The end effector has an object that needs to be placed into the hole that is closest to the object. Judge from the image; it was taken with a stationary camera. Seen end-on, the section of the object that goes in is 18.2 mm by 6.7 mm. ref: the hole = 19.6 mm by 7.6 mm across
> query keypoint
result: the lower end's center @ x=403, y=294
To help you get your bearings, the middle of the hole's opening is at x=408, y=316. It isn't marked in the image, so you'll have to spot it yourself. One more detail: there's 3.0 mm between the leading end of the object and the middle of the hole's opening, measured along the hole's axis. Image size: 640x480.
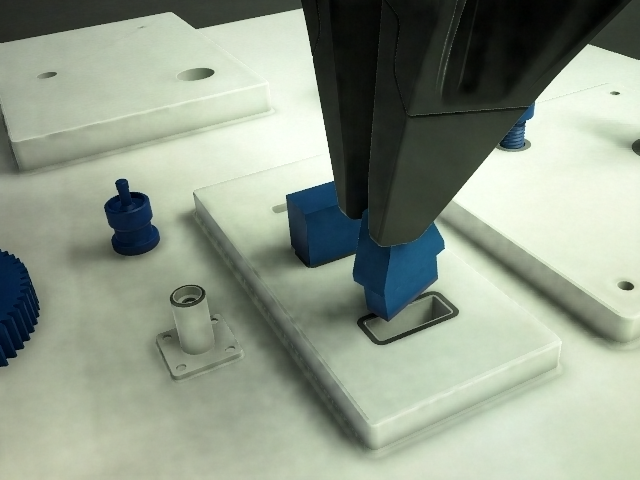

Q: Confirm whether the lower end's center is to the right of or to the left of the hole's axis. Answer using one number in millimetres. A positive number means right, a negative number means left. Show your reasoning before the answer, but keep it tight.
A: Lower end at x=403, y=294, hole at x=408, y=316
Gap along the axis ≈ 3.0 mm
Pushed straight in, it lands at x=403, y=303
Its miss has a component of 4.9 px left
Scale that way ≈ 4.22 px/mm
Offset = 4.9 / 4.22 = 1.2 mm
Final answer: -1.2
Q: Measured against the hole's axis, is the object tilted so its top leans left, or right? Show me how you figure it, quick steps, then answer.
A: Lower end at x=403, y=294
10 mm back along its center line: x=399, y=262
If it were straight, that would be at x=403, y=259
The difference has a component of 3.4 px left
At about 4.36 px/mm, that's 3.4 / 4.36 = 0.8 mm
Its top leans asin(0.8 / 10) = 5° that way, so its lower end points right
Final answer: left
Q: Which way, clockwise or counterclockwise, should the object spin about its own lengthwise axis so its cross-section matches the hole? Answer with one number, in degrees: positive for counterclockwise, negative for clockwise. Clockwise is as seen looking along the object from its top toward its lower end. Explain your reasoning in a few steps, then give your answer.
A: Across its lower end, its midline runs from x=377, y=315 to x=427, y=273
Matched to the hole, that would run from x=370, y=310 to x=434, y=278
So it's rolled about 16° counterclockwise
Final answer: -16
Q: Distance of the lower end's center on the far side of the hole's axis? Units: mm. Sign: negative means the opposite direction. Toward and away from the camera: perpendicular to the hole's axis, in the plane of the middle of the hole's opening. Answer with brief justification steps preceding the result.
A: Lower end at x=403, y=294, hole at x=408, y=316
Gap along the axis ≈ 3.0 mm
Pushed straight in, it lands at x=403, y=303
Its miss has a component of 13.0 px to the far side
Scale that way ≈ 2.63 px/mm
Offset = 13.0 / 2.63 = 4.9 mm
Final answer: 4.9
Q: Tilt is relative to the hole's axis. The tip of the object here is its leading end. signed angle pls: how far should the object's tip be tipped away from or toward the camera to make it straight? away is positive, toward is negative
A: -7°
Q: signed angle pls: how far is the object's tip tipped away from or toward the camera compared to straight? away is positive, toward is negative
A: +7°
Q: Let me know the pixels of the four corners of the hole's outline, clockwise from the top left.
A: x=364, y=321, x=433, y=295, x=452, y=311, x=380, y=340
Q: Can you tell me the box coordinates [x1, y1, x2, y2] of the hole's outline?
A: [364, 295, 452, 340]
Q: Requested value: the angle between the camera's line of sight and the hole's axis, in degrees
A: 51°
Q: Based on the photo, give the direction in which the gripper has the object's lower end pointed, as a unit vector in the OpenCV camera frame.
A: [0.16, 0.77, 0.62]
